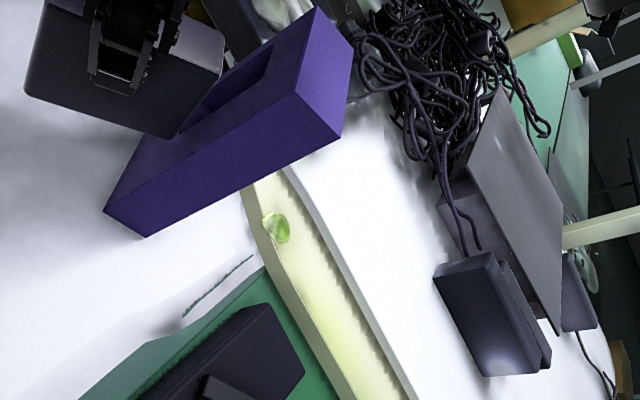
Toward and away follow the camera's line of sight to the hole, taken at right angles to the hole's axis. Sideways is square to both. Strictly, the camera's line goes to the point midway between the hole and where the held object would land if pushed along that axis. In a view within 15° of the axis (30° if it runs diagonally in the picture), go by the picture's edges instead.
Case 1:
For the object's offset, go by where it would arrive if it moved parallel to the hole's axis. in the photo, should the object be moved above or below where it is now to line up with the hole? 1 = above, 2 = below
1
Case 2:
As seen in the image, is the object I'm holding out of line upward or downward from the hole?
downward
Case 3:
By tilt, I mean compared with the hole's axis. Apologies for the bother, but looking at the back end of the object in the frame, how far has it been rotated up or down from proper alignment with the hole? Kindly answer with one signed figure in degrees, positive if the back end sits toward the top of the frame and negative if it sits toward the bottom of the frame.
-20°
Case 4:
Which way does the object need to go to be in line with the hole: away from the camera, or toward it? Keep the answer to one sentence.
It needs to go away from the camera.
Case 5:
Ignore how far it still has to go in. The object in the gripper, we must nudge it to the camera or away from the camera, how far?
Away from the camera, 13.0 mm.
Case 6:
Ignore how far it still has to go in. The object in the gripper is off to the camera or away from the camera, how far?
To the camera, 13.0 mm.
